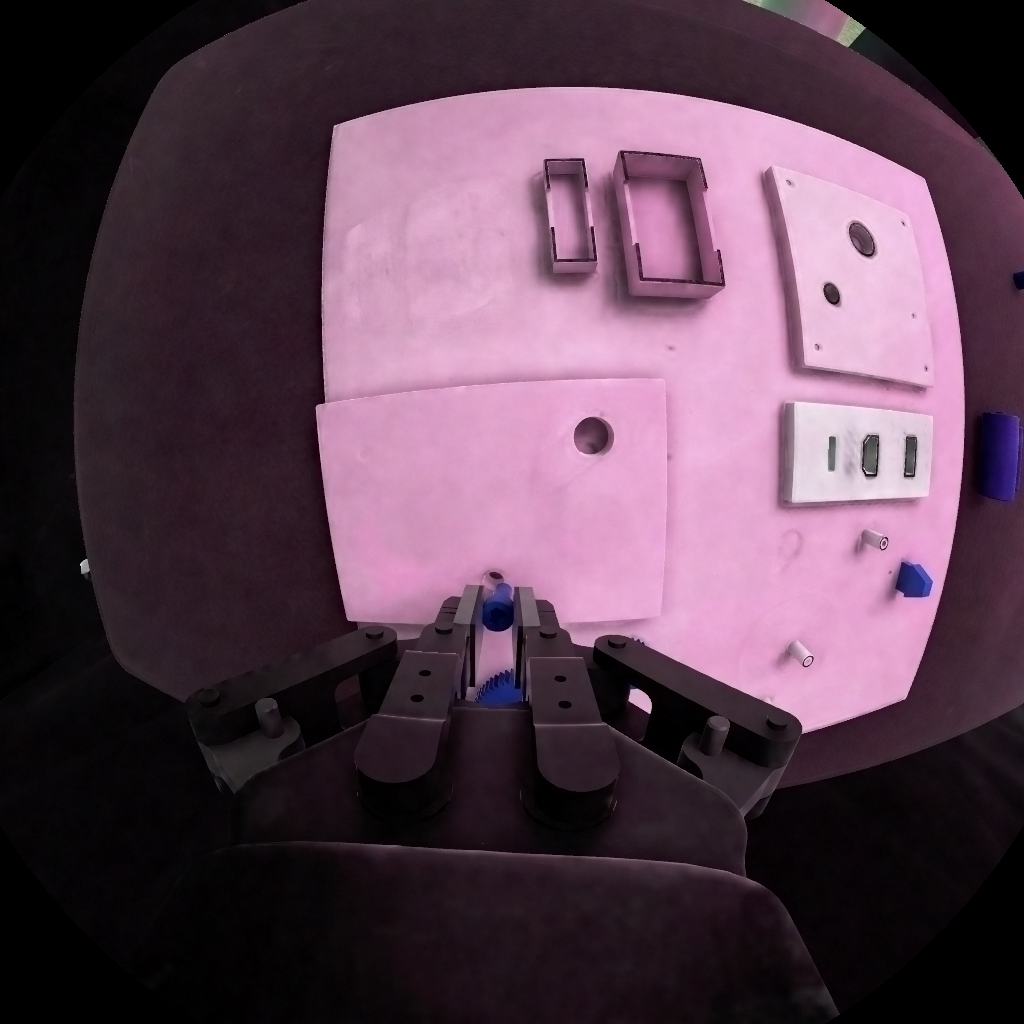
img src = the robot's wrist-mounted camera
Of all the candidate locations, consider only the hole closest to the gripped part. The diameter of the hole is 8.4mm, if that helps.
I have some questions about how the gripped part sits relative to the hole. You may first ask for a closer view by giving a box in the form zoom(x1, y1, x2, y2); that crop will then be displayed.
zoom(440, 540, 540, 640)
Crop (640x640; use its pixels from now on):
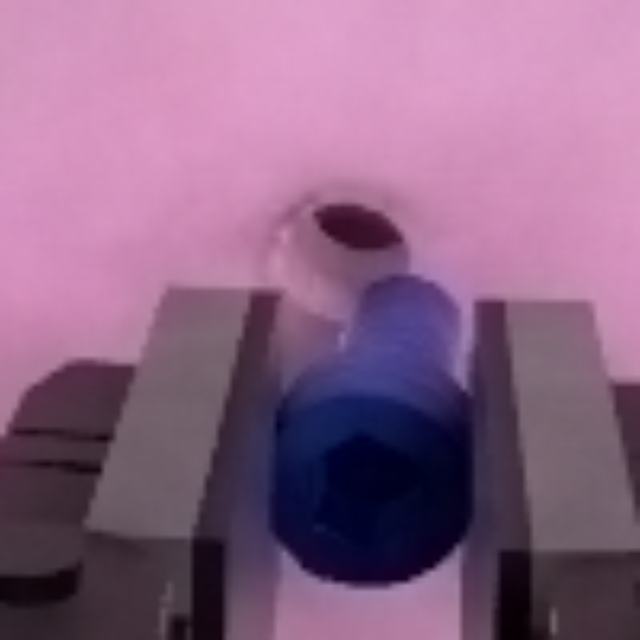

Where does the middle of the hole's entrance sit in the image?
(345,264)

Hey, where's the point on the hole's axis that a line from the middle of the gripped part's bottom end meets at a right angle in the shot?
(336,294)

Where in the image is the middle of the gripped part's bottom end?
(405,327)

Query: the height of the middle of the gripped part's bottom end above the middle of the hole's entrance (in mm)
5.3

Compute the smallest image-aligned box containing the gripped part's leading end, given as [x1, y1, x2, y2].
[347, 272, 464, 382]

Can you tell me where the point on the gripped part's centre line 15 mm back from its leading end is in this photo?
(384,414)

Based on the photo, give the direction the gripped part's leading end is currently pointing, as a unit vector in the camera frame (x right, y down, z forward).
[0.07, -0.17, 0.98]

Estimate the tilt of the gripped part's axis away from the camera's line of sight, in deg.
21

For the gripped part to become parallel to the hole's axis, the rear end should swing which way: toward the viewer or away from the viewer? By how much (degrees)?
3 degrees away

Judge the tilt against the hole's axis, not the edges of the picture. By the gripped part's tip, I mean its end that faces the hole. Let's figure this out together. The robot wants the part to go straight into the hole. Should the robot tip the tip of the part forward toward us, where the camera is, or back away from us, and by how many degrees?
Forward toward us, 3 degrees.

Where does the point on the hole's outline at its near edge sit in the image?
(360,208)

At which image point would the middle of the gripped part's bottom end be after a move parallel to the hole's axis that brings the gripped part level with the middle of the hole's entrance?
(413,296)
